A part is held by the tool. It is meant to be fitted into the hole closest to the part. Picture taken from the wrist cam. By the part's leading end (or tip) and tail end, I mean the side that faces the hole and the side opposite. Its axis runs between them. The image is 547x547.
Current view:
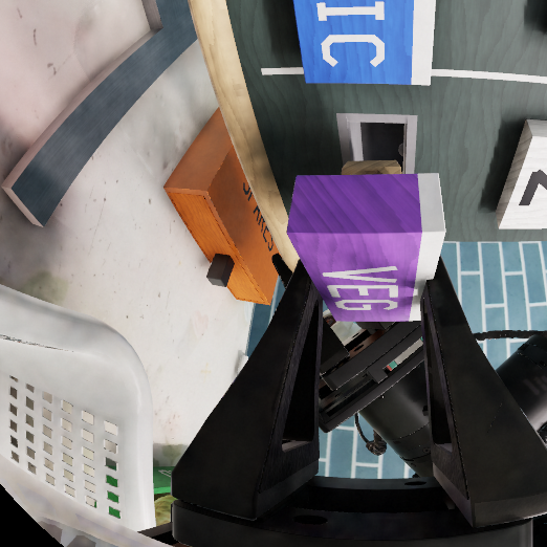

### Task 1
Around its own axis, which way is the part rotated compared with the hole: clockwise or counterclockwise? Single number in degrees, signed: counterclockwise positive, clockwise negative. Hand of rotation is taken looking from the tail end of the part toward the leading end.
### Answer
0
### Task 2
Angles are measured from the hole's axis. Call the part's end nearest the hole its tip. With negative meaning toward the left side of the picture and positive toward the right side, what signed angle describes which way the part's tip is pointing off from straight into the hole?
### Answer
-5°
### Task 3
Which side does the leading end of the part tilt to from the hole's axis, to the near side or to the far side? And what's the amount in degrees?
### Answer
Near side, 5 degrees
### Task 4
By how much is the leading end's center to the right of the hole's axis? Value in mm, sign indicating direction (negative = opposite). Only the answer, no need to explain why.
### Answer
-0.2
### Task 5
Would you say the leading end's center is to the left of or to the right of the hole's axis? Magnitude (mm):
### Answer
Left, 0.2 mm
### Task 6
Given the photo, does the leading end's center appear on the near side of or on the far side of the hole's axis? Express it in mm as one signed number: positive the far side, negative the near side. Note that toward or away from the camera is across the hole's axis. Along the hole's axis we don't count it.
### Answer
-1.8
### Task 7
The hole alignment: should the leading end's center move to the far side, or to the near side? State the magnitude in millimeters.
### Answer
Far side, 1.8 mm
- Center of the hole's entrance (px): (378, 165)
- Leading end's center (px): (374, 194)
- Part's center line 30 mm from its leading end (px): (373, 273)
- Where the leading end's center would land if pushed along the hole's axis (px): (378, 162)
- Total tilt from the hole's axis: 7 degrees
